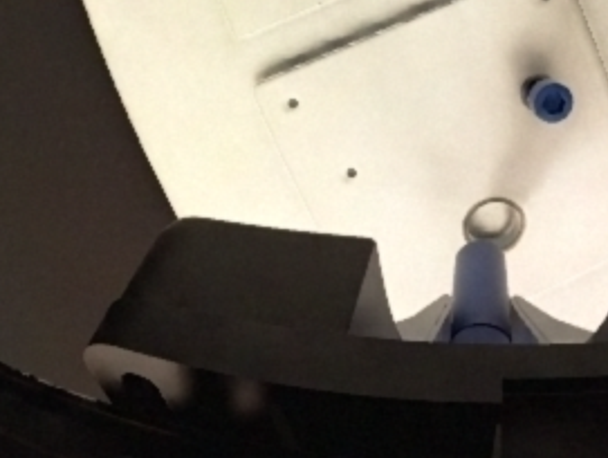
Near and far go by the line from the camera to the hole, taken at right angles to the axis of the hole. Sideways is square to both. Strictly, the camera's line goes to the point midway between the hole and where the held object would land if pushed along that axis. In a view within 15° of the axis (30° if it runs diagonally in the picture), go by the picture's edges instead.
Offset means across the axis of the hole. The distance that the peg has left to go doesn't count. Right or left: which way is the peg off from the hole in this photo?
It's off to the left.
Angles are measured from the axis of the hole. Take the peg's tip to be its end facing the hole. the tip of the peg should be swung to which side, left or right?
left
